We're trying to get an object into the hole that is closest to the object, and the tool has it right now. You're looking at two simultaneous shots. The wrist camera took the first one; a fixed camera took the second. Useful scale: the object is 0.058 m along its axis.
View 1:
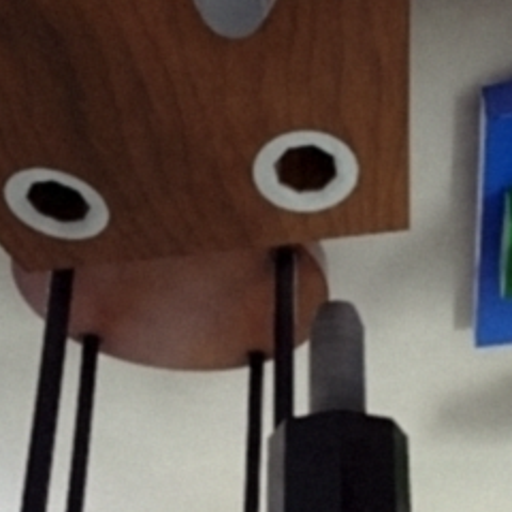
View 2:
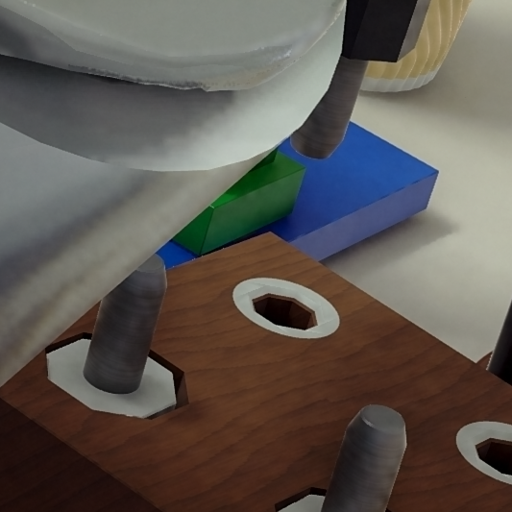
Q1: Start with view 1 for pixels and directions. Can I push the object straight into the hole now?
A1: No. Move the object 5 mm left. Then push it straight in.
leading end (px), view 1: (336, 309)
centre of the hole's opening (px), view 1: (305, 174)
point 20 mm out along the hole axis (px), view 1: (305, 263)
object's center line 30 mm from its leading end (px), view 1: (338, 469)
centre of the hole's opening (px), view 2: (286, 307)
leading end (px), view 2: (310, 149)
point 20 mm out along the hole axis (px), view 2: (316, 213)
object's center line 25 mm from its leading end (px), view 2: (350, 26)
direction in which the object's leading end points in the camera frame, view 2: [-0.28, 0.84, 0.46]
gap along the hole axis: 30 mm
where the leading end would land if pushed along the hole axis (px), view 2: (264, 292)
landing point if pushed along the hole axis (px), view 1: (333, 172)
